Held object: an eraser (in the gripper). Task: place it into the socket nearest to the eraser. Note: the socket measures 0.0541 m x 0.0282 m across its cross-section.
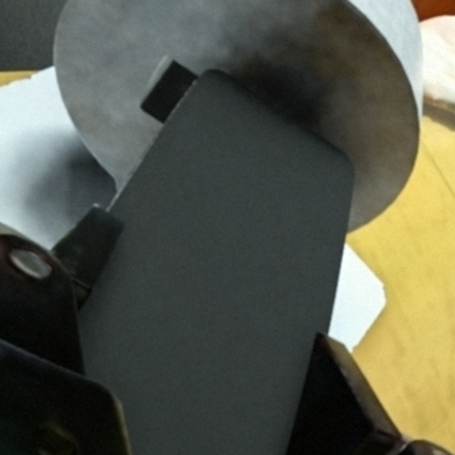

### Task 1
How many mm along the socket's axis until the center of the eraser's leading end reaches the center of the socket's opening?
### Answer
9 mm
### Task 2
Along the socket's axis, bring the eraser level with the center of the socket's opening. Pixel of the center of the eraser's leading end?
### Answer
[270, 118]
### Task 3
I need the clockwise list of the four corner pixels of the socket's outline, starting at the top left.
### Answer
[164, 53], [311, 147], [267, 189], [135, 106]
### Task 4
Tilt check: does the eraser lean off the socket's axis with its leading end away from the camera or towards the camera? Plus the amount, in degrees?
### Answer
7° away
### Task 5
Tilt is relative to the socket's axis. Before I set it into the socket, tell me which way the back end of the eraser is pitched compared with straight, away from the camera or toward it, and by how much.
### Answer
Toward the camera by 7°
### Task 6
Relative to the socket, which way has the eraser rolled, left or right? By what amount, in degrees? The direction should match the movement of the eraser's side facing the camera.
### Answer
1° right
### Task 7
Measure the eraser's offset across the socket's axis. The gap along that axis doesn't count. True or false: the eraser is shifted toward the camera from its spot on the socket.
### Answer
True
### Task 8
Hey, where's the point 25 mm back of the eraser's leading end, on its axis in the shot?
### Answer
[240, 195]
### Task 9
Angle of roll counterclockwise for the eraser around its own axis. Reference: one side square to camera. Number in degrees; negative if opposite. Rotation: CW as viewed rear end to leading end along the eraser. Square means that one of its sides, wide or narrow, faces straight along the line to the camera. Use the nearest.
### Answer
-15
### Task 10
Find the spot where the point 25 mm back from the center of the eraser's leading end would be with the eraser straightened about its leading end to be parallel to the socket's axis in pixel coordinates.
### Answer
[236, 201]
